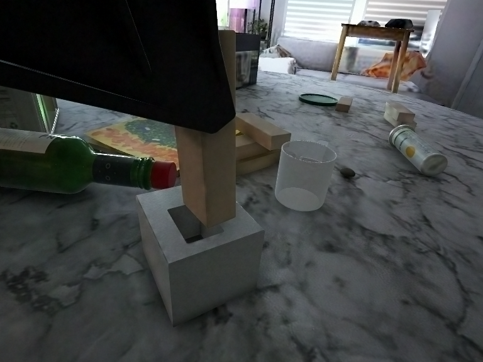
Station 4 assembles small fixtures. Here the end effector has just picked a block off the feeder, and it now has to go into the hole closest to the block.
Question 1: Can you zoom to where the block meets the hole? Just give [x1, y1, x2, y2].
[100, 100, 320, 320]
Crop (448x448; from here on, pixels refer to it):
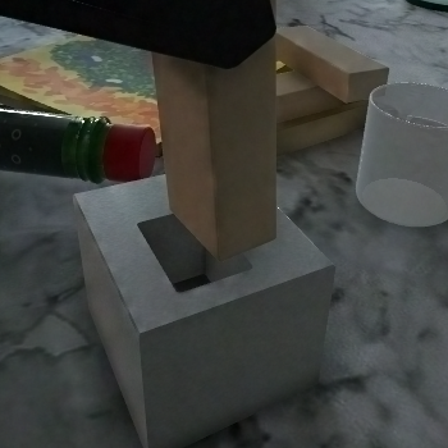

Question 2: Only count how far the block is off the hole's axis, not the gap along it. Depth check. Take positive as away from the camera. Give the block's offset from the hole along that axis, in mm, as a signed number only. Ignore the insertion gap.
-8.6

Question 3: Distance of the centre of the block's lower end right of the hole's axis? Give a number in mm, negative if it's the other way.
6.9

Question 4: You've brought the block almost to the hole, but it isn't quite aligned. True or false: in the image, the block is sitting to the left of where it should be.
False

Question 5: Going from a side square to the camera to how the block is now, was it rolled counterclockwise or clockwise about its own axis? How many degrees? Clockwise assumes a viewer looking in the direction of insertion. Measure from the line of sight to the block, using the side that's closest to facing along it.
counterclockwise, 27.6°

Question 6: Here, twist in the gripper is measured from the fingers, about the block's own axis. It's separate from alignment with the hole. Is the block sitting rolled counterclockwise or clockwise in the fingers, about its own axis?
clockwise

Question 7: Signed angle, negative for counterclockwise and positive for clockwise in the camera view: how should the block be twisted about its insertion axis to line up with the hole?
4.5°

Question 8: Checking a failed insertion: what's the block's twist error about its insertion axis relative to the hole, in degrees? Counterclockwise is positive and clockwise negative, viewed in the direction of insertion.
4.5°

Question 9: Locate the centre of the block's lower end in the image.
[221, 224]

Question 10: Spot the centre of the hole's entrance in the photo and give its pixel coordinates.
[192, 244]

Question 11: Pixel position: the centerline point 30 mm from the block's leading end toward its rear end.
[213, 105]

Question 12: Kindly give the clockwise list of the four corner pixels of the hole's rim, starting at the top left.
[135, 223], [204, 205], [254, 268], [177, 293]

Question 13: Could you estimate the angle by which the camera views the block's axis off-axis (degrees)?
54.7°

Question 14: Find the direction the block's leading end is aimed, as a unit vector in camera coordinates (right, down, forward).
[-0.01, 0.87, 0.49]

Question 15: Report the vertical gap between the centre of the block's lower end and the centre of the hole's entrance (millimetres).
12.6 mm

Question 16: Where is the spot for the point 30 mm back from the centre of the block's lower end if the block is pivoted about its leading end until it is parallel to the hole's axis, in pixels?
[223, 107]

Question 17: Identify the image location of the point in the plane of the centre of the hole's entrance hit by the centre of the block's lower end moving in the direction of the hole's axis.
[220, 266]
